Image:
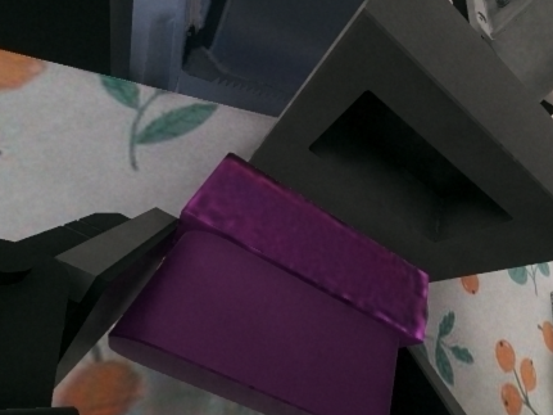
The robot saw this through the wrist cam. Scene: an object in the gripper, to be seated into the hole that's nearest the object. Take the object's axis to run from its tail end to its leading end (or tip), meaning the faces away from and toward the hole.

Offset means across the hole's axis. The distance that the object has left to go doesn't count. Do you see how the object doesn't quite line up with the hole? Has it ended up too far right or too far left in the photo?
It's ended up too far left.

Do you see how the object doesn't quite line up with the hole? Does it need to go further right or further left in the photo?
It needs to go further right.

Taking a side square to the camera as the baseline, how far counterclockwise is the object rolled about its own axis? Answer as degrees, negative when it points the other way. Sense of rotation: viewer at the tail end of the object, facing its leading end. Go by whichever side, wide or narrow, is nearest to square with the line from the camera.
-17

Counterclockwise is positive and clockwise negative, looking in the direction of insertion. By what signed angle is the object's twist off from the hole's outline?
+4°

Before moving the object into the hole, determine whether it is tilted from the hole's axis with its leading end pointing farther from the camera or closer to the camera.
Farther

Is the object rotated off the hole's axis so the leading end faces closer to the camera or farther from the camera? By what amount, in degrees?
7° farther

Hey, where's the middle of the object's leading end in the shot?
[312, 242]

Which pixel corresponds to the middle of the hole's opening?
[408, 182]

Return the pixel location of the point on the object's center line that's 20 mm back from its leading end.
[287, 305]

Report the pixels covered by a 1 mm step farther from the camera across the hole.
1.9

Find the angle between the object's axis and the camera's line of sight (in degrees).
58

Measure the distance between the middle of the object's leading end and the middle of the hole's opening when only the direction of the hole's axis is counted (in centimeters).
3.40

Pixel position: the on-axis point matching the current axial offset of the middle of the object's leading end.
[385, 268]

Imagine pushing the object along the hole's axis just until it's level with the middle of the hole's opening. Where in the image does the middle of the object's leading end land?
[347, 162]
